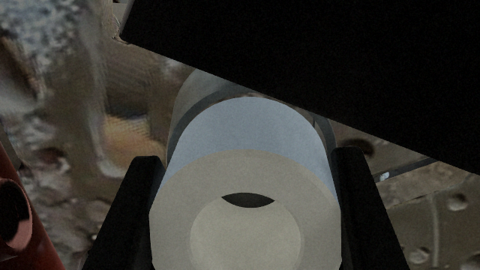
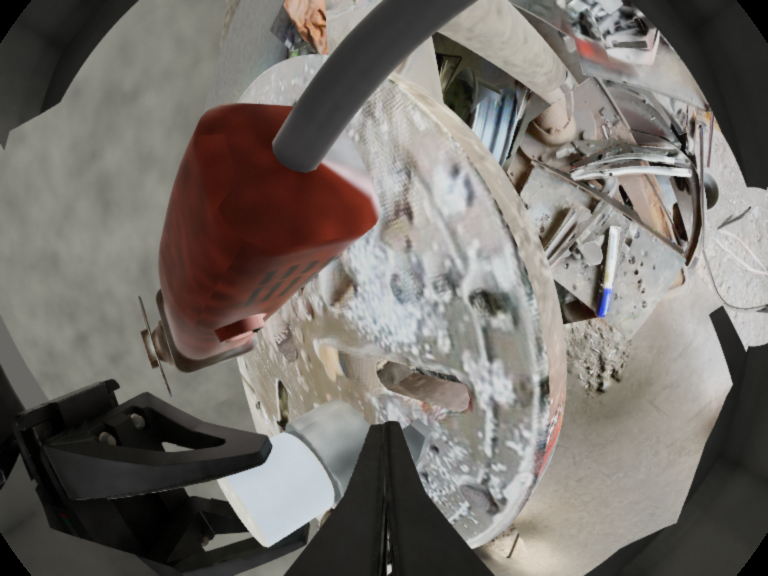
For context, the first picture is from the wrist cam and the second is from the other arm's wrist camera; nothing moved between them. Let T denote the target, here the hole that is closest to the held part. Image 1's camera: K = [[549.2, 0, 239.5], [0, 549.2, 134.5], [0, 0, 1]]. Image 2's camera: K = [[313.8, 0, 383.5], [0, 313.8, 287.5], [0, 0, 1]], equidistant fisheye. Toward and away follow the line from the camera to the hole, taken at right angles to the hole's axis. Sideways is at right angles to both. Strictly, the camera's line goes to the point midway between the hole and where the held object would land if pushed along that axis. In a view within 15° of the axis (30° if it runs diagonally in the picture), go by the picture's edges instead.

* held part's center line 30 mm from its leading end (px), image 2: (242, 506)

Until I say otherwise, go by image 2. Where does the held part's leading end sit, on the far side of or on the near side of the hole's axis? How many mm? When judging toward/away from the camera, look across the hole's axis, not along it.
near side, 0.5 mm
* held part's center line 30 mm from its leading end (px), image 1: (245, 237)
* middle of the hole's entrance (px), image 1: (252, 162)
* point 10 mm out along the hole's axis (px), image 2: (292, 479)
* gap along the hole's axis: 2.7 mm
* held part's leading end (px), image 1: (250, 168)
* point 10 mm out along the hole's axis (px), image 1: (254, 185)
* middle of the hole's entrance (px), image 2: (312, 466)
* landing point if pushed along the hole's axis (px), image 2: (312, 465)

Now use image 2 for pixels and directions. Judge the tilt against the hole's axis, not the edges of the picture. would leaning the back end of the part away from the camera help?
yes

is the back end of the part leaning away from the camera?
no
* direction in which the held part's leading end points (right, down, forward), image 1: [0.04, -0.35, 0.93]
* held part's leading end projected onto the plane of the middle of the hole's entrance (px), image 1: (249, 162)
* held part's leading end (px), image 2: (306, 469)

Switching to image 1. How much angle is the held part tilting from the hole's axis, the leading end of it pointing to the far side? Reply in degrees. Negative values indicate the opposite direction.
7.0

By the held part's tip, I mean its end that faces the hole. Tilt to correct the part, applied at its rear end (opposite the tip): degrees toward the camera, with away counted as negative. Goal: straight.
-7.0°
